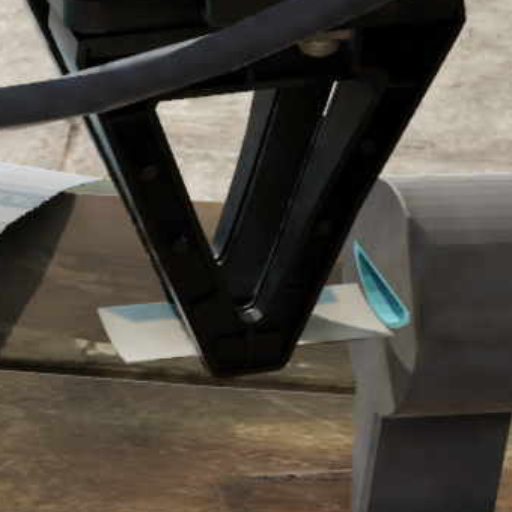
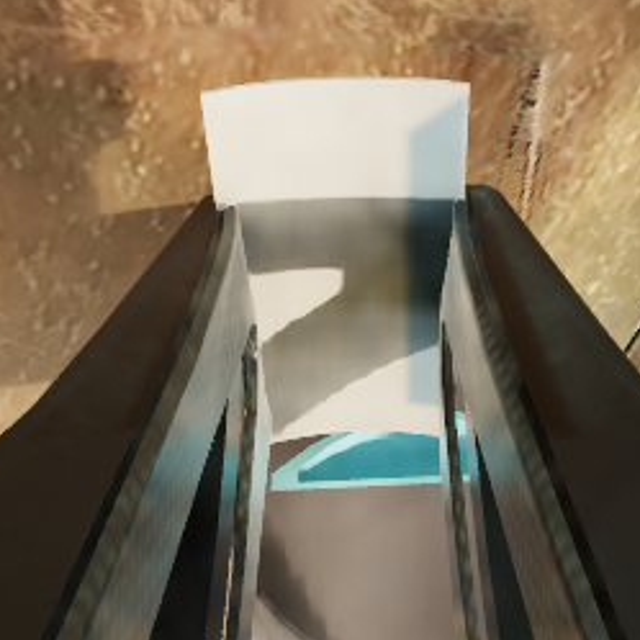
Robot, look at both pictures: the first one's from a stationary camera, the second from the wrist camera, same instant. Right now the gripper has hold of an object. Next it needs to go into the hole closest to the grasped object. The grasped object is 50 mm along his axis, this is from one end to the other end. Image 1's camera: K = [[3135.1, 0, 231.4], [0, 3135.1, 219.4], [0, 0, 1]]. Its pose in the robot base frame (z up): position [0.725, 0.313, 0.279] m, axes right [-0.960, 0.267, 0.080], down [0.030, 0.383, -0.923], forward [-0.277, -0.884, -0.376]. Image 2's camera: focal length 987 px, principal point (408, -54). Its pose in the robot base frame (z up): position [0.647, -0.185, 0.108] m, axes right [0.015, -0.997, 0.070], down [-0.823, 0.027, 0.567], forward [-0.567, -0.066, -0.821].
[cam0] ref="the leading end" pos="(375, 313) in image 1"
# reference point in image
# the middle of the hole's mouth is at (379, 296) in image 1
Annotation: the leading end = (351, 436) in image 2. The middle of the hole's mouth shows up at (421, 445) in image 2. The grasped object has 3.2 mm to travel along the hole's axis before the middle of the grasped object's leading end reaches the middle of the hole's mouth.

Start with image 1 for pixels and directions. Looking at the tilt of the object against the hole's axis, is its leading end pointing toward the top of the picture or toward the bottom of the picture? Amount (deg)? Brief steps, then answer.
Leading end at (375, 313)
50 mm back along its center line: (112, 339)
If it were straight, that would be at (112, 323)
The difference has a component of 15.8 px toward the bottom of the picture
At about 5.56 px/mm, that's 15.8 / 5.56 = 2.8 mm
Its back end leans asin(2.8 / 50) = 3° that way, so its leading end points toward the top of the picture
=> Up, 3°
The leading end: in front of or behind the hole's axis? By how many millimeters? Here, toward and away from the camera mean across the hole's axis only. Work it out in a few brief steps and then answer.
Image 1: leading end at (375, 313), hole at (379, 296)
Image 2: leading end at (351, 436), hole at (421, 445)
Let g be the gap along the axis, d the offset away from image 1's camera, and s the offset downward in image 1
s ≈ 3.0 mm
In image 1 it looks 0.8 mm out along the axis: 0.95 g + 0.32 d = 0.8
In image 2 it looks -7.7 mm across the axis (right is positive): 0.85 d - 0.52 s = -7.7
Solving: g = 3.3 mm, d = -7.2 mm
=> In front, 7.2 mm
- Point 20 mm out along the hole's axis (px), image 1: (276, 300)
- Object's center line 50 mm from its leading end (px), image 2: (335, 83)
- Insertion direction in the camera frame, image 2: [-0.02, 0.82, 0.57]
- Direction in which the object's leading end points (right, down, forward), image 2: [0.00, 0.86, 0.52]
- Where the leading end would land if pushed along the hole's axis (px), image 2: (352, 451)
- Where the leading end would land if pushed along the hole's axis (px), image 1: (392, 312)
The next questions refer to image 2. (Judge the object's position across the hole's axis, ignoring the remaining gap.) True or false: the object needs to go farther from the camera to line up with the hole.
True
